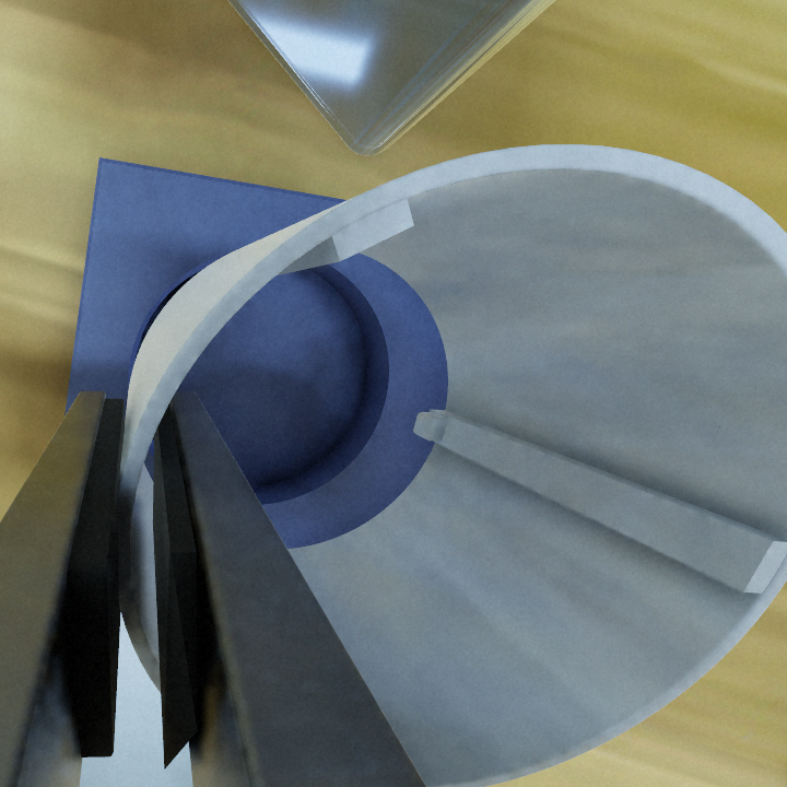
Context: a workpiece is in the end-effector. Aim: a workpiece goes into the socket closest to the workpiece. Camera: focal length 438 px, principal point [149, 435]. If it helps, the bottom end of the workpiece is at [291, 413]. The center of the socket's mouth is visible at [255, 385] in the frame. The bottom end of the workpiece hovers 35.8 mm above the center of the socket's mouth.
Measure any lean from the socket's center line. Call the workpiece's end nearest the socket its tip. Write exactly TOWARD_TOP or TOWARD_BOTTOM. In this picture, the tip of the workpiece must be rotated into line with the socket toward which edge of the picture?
TOWARD_BOTTOM
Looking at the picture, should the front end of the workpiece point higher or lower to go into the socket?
lower
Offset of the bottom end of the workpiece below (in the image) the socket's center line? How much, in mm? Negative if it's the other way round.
2.7
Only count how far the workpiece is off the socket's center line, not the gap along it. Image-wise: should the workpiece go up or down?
Up
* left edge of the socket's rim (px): [128, 383]
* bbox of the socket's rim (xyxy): [128, 248, 388, 504]
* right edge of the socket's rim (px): [388, 386]
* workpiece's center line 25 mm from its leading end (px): [332, 446]
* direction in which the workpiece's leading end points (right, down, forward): [-0.02, -0.31, 0.95]
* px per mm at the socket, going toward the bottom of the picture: 3.0
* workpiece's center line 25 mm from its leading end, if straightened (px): [320, 436]
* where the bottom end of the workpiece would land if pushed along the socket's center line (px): [265, 393]
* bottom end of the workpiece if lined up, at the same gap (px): [277, 402]
